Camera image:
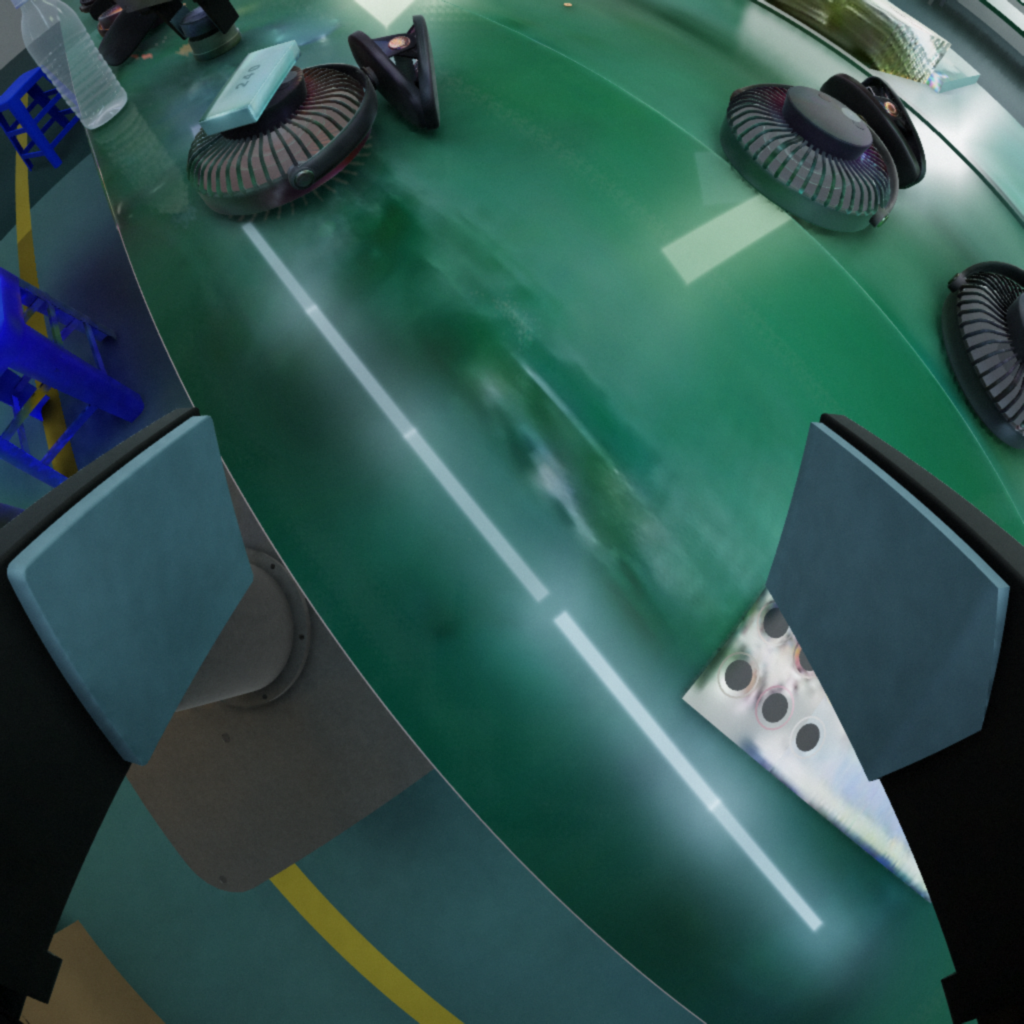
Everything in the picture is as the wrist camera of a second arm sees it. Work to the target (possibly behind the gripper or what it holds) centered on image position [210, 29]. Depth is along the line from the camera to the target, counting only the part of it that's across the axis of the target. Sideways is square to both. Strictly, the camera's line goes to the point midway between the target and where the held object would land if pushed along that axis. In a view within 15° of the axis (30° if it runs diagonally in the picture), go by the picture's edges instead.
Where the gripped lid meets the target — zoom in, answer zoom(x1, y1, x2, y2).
zoom(170, 0, 270, 100)
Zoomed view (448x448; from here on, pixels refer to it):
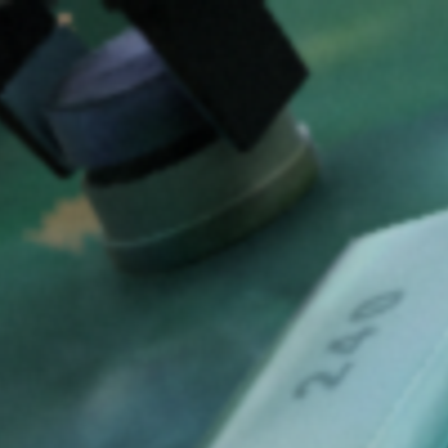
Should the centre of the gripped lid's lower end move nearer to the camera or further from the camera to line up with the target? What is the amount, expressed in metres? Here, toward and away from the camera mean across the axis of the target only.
Can't tell exactly from this view: somewhere between 0.0050 m nearer and 0.0150 m further. I'd look again from closer, or from another side.
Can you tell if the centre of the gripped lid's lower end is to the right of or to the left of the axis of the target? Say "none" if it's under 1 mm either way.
right
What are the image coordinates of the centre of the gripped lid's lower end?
(174, 104)
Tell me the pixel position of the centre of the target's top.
(179, 132)
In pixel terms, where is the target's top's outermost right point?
(280, 81)
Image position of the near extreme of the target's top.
(191, 158)
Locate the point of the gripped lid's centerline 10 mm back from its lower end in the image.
(162, 77)
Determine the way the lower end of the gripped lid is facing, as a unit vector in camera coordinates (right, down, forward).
[-0.02, 0.16, 0.99]
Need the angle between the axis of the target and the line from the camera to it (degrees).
73
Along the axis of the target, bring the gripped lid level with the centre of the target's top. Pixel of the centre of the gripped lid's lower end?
(185, 127)
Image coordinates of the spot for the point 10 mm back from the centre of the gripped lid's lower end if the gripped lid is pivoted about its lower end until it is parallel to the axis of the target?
(162, 76)
